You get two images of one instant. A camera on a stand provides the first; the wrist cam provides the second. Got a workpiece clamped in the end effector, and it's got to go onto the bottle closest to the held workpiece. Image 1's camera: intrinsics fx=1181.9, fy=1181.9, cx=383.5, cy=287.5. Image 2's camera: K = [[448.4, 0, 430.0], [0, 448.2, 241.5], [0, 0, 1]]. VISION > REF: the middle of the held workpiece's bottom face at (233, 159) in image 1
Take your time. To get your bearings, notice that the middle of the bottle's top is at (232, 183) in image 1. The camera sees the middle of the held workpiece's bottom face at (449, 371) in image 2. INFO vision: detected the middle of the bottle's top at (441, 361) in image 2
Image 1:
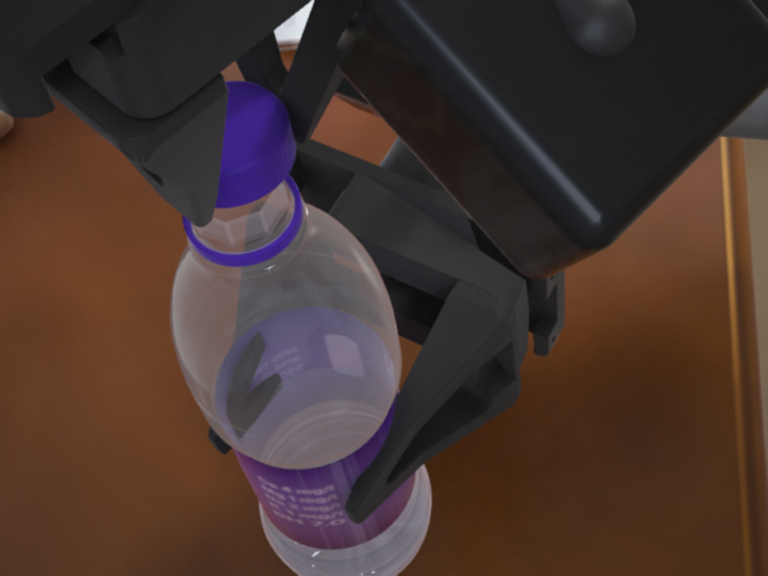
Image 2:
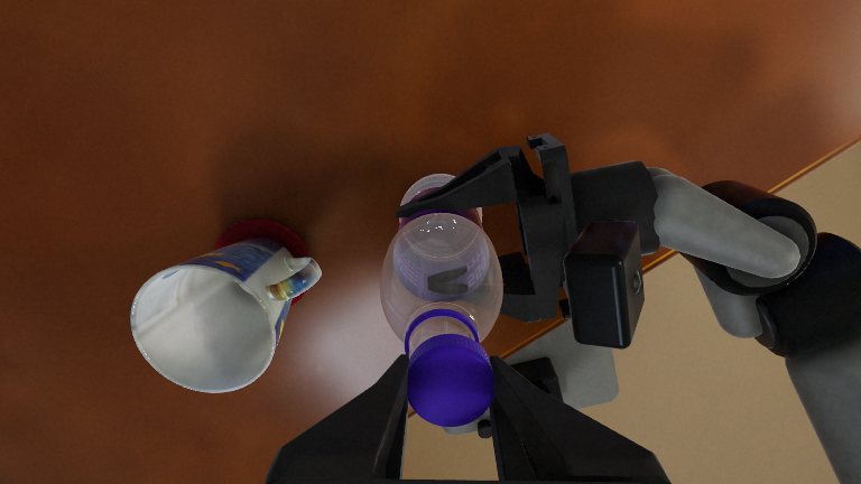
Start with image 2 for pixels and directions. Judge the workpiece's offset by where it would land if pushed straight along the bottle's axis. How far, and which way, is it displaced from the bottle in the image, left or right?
2.5 mm right
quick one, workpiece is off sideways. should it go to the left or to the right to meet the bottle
to the left
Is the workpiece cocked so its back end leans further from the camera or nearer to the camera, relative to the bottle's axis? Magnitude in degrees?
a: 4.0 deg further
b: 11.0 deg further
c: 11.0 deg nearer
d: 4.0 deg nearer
d
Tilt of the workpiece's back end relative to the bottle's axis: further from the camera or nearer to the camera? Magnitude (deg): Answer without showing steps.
Nearer, 4.0 deg
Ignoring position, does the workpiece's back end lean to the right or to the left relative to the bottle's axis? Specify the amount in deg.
Right, 1.1 deg
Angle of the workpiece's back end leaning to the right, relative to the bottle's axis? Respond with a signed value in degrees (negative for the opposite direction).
1.1
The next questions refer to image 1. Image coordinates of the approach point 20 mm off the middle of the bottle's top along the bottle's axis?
(212, 128)
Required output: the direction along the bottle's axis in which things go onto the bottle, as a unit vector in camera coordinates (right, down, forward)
[0.11, 0.53, 0.84]
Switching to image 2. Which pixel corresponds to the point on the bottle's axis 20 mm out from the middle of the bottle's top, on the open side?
(442, 396)
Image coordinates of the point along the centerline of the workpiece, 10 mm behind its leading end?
(450, 387)
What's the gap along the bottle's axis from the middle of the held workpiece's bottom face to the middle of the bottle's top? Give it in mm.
6.6 mm
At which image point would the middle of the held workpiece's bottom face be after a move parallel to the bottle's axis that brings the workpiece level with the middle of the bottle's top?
(448, 361)
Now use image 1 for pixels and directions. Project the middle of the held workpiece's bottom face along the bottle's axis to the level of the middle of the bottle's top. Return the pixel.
(239, 176)
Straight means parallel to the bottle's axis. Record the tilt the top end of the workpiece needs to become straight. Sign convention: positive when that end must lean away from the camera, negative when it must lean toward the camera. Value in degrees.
-4.0°
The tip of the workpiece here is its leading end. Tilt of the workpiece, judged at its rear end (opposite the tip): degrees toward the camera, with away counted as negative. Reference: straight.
-4.0°
